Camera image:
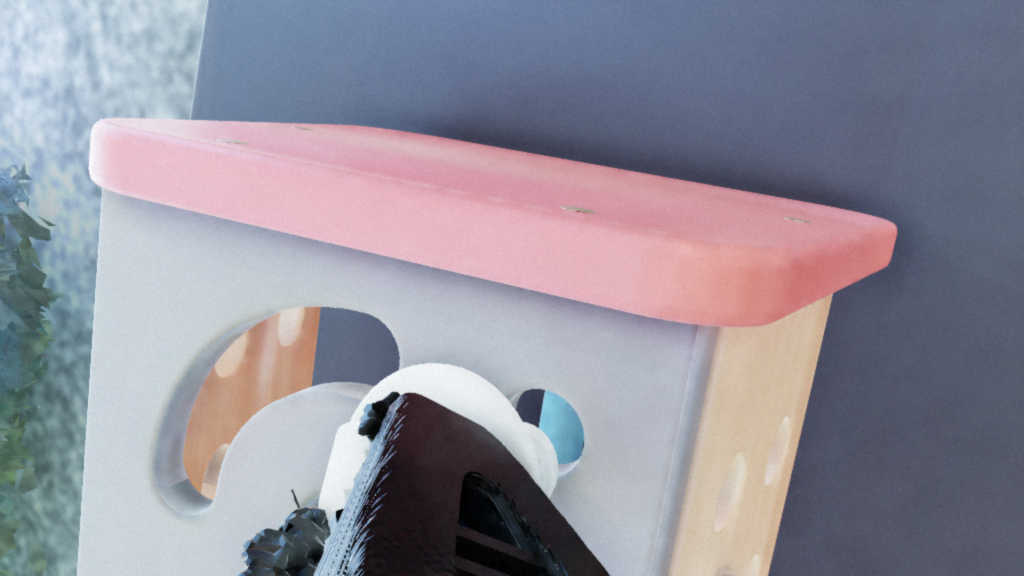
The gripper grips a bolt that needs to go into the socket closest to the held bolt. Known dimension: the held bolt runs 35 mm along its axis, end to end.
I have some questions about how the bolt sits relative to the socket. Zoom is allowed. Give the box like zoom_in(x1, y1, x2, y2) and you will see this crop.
zoom_in(410, 336, 650, 576)
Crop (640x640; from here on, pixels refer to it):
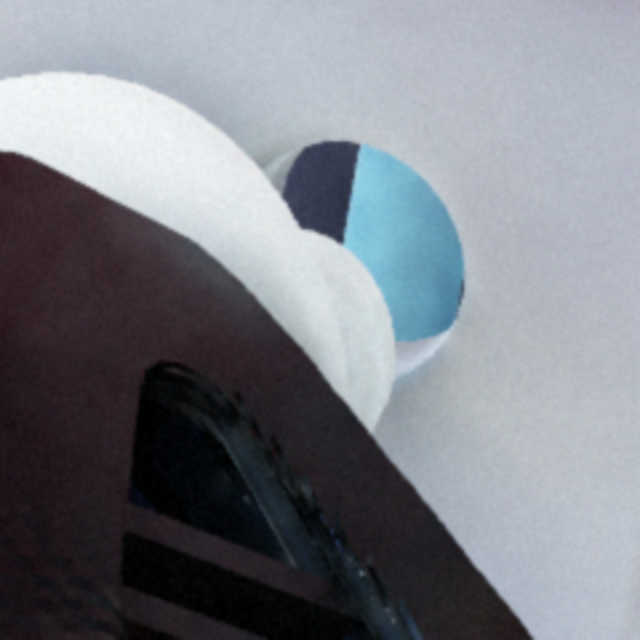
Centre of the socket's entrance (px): [343, 264]
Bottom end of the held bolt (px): [309, 344]
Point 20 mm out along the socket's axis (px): [214, 364]
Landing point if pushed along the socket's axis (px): [343, 316]

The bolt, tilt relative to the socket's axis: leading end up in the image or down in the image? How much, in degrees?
Down, 10°

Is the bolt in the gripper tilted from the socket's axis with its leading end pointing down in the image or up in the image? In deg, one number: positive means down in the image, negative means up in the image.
10

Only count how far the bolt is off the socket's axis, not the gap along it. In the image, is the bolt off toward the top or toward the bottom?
Bottom

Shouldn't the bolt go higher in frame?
Yes

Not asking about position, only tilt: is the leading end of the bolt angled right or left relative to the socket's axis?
Right

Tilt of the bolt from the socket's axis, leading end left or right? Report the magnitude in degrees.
Right, 11°
